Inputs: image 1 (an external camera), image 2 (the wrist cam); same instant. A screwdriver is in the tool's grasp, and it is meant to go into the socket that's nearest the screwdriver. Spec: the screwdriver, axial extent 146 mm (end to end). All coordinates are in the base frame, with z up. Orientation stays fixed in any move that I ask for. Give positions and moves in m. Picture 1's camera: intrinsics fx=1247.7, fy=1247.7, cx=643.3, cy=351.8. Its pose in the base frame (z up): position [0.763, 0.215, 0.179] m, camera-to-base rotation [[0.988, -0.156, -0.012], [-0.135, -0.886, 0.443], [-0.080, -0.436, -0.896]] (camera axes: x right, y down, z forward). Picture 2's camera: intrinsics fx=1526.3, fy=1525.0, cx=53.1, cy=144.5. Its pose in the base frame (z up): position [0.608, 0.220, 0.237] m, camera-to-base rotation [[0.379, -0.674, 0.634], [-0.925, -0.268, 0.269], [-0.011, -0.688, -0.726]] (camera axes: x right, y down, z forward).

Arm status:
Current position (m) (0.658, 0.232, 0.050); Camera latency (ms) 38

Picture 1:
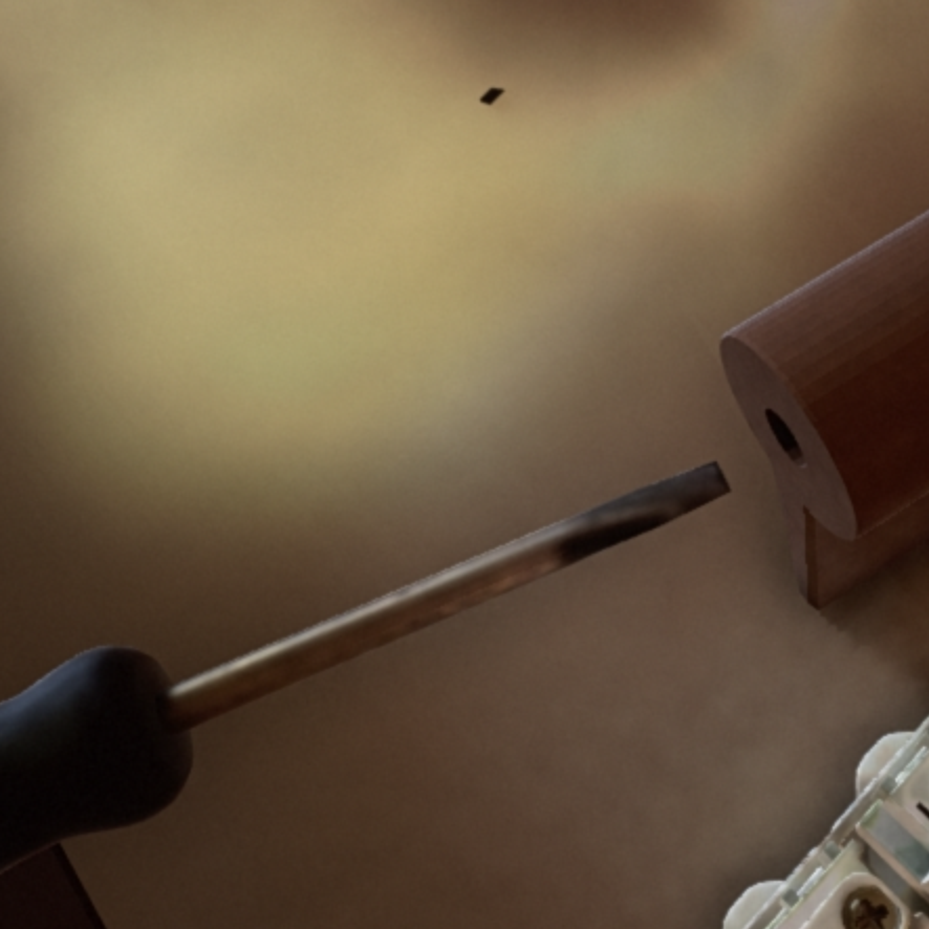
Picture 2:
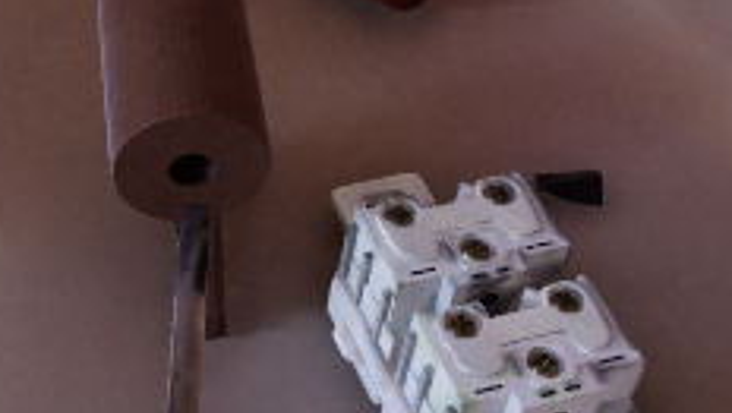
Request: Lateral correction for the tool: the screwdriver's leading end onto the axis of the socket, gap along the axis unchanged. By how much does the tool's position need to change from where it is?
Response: (0.000, 0.000, 0.000)
